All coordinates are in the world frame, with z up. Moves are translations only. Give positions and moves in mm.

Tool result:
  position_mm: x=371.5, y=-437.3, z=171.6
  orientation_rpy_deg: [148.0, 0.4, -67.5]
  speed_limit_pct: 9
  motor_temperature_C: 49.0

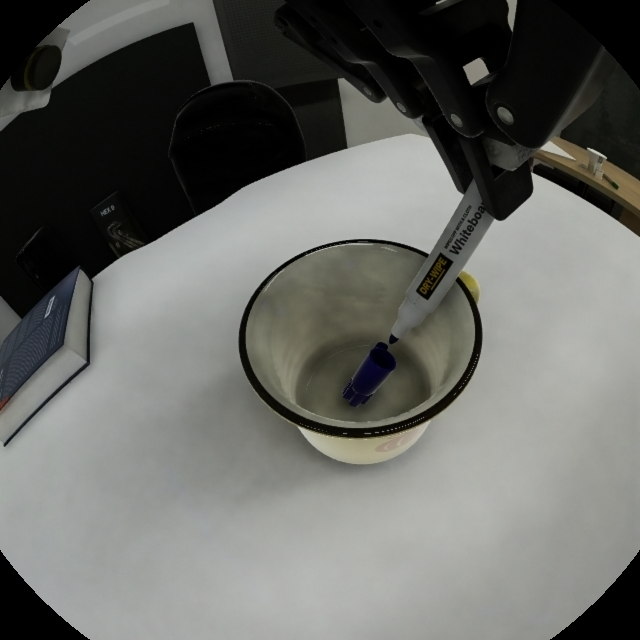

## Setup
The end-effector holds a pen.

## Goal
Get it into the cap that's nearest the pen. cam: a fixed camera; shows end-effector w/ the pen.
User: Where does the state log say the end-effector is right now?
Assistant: x=371.5, y=-437.3, z=171.6
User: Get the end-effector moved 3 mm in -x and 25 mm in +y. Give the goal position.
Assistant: x=368.5, y=-412.3, z=171.6
